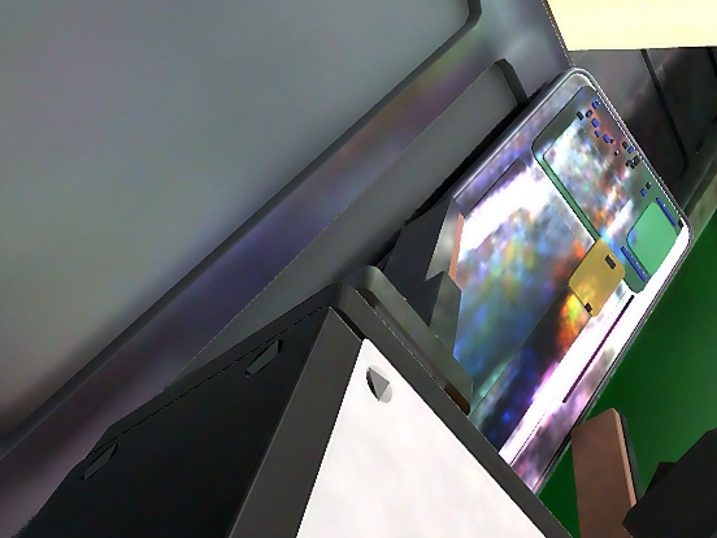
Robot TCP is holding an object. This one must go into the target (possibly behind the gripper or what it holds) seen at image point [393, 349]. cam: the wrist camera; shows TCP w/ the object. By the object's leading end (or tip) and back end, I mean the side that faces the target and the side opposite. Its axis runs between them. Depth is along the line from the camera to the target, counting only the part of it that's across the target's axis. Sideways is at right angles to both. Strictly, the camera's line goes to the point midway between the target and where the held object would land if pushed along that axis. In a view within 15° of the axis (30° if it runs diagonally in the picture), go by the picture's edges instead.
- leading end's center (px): [491, 330]
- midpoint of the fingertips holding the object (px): [520, 329]
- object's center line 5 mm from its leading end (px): [501, 331]
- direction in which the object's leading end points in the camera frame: [-0.58, 0.14, 0.80]
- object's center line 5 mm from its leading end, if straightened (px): [503, 334]
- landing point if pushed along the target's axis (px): [461, 322]
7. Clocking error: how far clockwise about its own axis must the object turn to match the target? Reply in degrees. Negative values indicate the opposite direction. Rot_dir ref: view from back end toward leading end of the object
0
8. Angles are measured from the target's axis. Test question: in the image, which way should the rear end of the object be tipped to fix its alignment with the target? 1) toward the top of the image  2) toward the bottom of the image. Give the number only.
2
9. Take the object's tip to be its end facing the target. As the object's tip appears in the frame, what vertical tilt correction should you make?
Tip tilted up
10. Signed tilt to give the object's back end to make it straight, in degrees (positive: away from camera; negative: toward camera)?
+13°
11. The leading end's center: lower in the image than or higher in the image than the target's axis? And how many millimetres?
13 mm higher
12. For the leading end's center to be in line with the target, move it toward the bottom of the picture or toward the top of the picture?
down
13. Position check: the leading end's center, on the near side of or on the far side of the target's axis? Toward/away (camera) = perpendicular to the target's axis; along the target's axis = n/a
far side
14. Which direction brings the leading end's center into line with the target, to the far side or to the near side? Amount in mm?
23 mm to the near side
